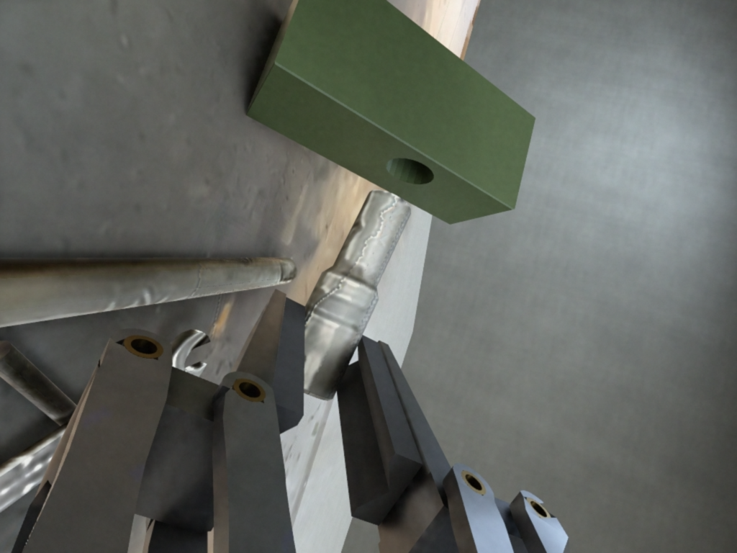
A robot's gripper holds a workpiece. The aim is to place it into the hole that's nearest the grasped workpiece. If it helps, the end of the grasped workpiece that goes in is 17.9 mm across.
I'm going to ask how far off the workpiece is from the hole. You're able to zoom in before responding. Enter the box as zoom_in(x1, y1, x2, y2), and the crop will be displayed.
zoom_in(260, 150, 580, 470)
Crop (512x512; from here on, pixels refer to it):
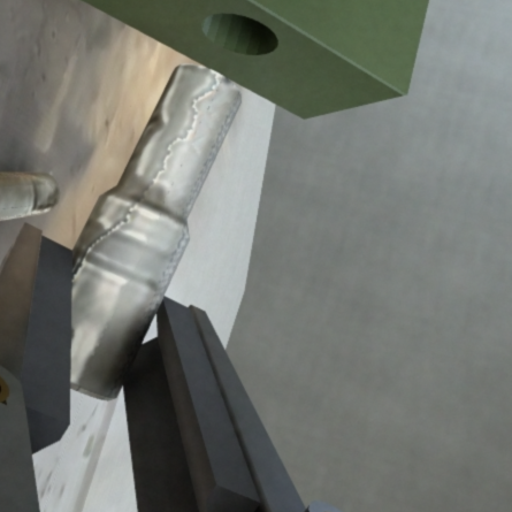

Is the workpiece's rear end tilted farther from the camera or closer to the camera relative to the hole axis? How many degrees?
farther, 1 deg

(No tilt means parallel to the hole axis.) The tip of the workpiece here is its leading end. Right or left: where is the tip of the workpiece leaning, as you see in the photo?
right

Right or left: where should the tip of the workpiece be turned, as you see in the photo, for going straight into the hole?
left

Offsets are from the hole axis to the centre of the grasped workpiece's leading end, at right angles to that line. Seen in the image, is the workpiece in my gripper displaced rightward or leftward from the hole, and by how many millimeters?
Leftward, 4 mm

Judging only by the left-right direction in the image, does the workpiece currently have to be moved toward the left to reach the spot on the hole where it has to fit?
No

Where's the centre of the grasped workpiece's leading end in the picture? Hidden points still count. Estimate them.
x=208, y=83

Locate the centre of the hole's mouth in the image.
x=239, y=35

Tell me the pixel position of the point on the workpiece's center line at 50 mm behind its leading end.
x=117, y=274

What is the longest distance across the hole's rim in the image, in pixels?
79 px

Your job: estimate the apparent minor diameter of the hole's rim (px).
37 px

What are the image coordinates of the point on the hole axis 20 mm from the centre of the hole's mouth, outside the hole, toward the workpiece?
x=217, y=110

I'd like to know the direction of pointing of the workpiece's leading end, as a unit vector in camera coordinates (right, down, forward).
[0.42, -0.89, 0.18]

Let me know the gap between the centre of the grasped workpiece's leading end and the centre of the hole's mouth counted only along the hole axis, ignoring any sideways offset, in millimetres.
14 mm

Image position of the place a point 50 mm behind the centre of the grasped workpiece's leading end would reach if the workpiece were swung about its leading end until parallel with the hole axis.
x=148, y=285

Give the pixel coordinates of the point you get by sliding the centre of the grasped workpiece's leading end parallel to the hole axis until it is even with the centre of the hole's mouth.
x=224, y=30

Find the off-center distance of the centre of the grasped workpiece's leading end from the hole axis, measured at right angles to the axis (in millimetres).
4 mm

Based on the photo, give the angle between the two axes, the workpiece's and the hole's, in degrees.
8 deg
